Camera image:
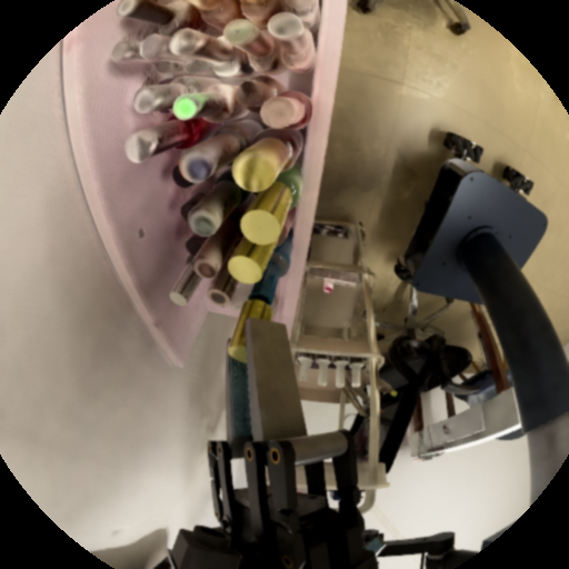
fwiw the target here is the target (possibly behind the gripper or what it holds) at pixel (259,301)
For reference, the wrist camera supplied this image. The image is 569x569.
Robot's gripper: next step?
Swing the held object's back end 3 degrees away from the camera, pivoting on its leading end. Shift the held object 5.3 mm toward the camera. Then push it straight on.
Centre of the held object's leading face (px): (257, 310)
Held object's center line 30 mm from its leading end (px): (246, 348)
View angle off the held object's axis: 51 degrees
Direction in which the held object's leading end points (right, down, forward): [0.13, -0.66, 0.73]
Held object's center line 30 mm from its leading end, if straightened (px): (245, 349)
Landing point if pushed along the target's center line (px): (258, 305)
